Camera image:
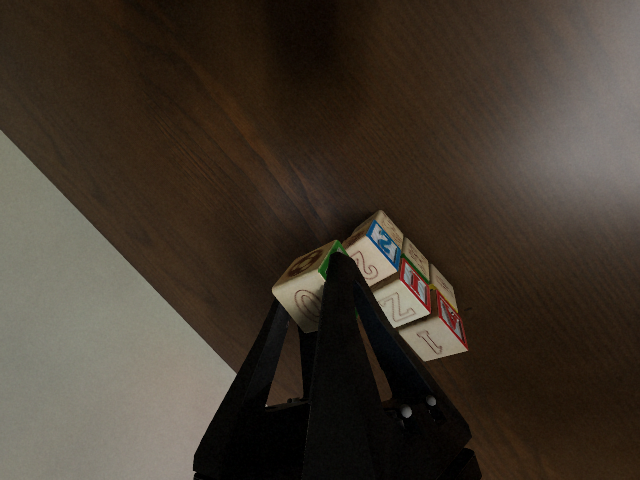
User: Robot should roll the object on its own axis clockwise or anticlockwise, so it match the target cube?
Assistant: anticlockwise
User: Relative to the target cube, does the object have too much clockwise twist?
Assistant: Yes.
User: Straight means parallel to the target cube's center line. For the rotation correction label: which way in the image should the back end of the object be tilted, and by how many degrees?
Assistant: Left, 3°
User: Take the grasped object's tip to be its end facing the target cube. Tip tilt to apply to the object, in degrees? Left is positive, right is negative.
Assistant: -3°
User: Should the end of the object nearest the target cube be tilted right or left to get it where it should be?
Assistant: right
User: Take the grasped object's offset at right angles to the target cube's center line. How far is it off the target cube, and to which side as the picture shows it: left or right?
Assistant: 15.8 mm to the left
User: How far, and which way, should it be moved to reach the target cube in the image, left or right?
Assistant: 15.8 mm right
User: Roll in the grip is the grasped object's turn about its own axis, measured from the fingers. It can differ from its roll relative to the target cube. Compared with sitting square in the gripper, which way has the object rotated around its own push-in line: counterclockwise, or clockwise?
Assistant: It has rotated clockwise, by 2 degrees.
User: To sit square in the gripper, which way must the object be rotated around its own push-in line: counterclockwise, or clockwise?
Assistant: It must be rotated counterclockwise, by 2 degrees.
